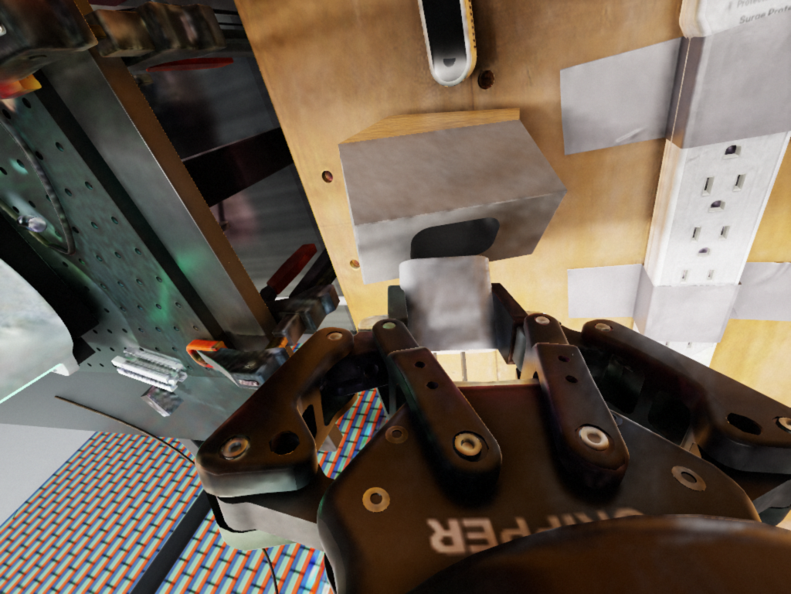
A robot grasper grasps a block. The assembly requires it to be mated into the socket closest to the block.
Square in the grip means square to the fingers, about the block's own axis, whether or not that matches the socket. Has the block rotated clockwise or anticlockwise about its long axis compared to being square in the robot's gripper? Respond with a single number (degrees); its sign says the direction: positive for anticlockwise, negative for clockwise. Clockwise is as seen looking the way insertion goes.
6
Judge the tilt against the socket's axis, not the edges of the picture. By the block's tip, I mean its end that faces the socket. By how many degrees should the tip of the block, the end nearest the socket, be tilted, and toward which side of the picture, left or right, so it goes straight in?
15° to the left
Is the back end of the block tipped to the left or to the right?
left
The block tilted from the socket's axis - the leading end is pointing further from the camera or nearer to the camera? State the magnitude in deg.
Nearer, 14°
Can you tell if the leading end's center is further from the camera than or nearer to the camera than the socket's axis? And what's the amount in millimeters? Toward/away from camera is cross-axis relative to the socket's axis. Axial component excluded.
Further, 4.2 mm
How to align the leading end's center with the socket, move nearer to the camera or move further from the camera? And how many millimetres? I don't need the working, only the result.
Nearer, 4.2 mm
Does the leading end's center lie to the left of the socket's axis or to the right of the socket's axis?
Left
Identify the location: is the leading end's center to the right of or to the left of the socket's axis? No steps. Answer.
Left
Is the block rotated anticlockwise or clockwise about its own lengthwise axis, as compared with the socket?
Anticlockwise
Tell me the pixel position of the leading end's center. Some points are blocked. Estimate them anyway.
(442, 266)
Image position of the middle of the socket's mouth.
(454, 242)
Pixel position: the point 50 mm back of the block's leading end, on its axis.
(449, 371)
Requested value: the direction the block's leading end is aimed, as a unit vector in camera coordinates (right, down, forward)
[-0.03, -0.97, 0.22]
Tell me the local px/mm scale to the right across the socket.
2.1
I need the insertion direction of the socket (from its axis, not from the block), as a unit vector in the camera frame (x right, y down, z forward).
[-0.21, -0.84, 0.50]
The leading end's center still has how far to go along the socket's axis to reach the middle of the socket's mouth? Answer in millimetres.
7.7 mm
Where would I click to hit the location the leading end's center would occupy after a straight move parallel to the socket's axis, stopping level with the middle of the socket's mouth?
(438, 253)
